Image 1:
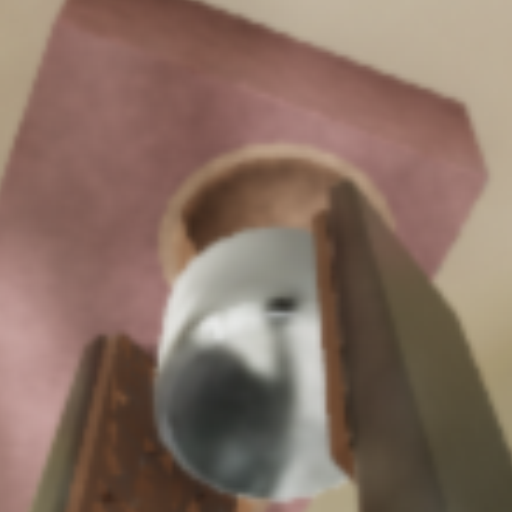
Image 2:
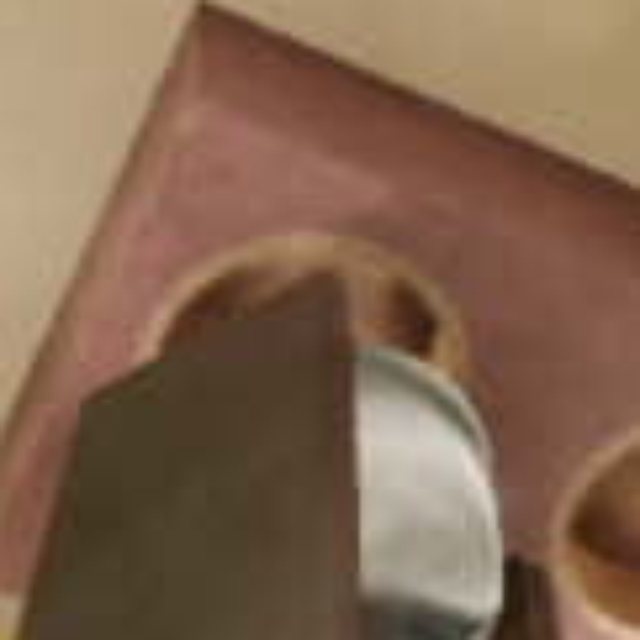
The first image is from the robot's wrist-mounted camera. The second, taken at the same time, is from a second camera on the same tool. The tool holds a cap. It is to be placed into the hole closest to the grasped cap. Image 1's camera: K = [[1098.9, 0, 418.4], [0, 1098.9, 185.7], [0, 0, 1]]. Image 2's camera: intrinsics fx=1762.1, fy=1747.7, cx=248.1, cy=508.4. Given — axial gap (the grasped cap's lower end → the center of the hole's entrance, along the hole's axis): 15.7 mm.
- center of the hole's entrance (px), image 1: (279, 248)
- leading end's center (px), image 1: (277, 324)
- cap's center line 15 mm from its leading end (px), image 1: (278, 389)
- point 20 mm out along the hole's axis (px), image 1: (279, 329)
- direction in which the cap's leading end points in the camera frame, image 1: [-0.12, -0.43, 0.89]
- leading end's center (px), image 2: (332, 472)
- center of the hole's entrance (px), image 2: (301, 381)
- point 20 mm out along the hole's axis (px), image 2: (311, 496)
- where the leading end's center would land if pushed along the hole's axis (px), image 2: (323, 383)
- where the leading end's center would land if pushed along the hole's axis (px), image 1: (277, 261)
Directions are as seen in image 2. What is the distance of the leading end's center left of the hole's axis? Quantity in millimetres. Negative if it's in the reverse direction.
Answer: -2.2
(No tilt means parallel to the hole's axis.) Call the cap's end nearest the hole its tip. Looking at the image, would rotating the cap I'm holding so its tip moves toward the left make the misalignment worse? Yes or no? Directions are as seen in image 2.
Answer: No
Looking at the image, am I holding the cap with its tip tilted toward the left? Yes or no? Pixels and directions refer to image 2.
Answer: No
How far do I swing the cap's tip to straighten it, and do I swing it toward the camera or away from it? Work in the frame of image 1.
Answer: 3.6°, toward the camera
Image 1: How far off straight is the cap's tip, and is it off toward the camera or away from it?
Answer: 3.6°, away from the camera
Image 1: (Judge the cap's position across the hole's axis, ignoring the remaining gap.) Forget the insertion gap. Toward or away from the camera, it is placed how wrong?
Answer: Too far away from the camera
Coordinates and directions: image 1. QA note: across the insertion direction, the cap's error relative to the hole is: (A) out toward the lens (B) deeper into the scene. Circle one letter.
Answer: B
